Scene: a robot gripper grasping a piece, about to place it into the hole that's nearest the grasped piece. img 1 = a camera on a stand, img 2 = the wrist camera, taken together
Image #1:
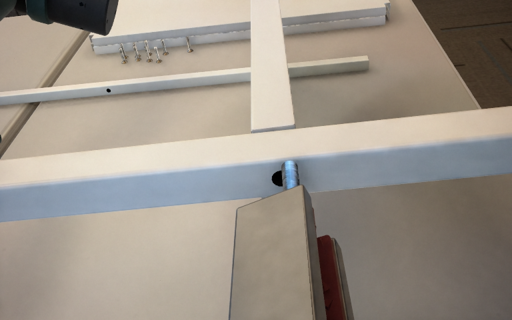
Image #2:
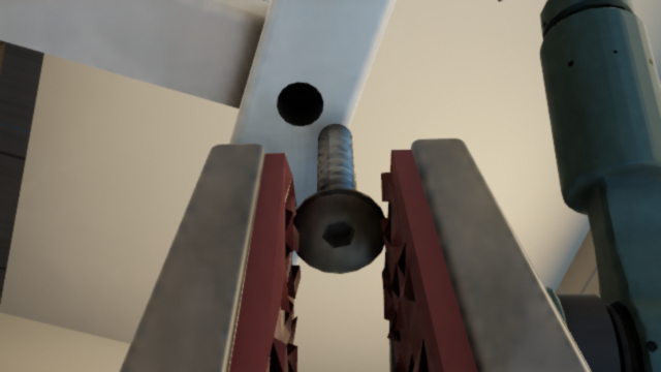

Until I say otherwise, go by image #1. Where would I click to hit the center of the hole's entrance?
(282, 178)

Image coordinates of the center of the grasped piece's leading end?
(289, 165)

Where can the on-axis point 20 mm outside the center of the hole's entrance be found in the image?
(286, 226)

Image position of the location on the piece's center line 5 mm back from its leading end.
(290, 176)

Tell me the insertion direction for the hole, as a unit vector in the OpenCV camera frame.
[-0.01, -0.61, 0.79]

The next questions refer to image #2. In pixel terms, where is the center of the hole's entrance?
(300, 104)

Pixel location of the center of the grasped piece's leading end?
(335, 138)

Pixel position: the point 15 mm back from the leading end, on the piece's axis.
(337, 187)

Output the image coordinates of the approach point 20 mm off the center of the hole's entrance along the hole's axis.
(296, 168)

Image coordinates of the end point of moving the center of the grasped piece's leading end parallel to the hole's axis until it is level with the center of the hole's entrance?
(335, 133)

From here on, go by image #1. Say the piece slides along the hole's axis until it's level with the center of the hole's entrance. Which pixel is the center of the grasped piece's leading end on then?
(289, 162)

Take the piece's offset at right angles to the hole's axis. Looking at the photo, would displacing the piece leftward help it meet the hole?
Yes

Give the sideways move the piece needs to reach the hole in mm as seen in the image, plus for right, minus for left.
-2.4 mm

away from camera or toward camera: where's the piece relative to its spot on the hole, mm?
toward camera, 6.0 mm

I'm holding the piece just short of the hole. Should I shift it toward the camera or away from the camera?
I should shift it away from the camera.
